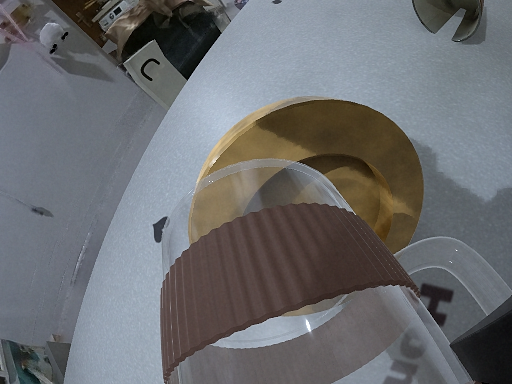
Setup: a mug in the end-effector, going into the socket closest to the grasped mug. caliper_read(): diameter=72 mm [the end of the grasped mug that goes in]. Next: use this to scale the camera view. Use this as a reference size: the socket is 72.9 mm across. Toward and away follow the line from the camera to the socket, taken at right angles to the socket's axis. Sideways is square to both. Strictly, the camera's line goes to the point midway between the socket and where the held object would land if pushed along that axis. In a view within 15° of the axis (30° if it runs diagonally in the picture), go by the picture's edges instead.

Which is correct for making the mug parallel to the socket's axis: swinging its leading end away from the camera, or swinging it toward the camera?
away
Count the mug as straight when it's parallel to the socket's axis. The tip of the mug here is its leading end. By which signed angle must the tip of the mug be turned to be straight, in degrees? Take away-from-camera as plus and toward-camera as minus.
+7°
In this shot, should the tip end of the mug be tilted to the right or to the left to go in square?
It should be tilted to the right.
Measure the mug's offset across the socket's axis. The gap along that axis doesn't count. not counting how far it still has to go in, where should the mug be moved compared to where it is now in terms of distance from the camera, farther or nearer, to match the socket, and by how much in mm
farther, 14 mm
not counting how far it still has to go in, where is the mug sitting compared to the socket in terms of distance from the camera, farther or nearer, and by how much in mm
nearer, 14 mm
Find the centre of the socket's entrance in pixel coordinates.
[322, 235]
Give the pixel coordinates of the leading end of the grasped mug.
[258, 246]
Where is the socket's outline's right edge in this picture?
[392, 202]
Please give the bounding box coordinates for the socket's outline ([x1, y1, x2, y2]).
[237, 153, 392, 293]
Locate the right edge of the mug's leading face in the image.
[342, 206]
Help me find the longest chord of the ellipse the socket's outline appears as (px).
165 px
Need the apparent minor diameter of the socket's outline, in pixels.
128 px
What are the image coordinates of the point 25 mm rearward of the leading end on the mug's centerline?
[277, 298]
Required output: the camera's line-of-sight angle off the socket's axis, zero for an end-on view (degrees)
41°
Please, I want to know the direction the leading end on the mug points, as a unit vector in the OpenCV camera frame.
[-0.23, -0.48, 0.85]
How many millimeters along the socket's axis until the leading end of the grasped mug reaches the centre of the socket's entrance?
8 mm
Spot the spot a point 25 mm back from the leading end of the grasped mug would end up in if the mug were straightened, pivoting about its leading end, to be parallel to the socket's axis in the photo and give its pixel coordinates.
[269, 295]
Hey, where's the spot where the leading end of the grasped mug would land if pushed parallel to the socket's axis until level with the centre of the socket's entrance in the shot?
[256, 235]
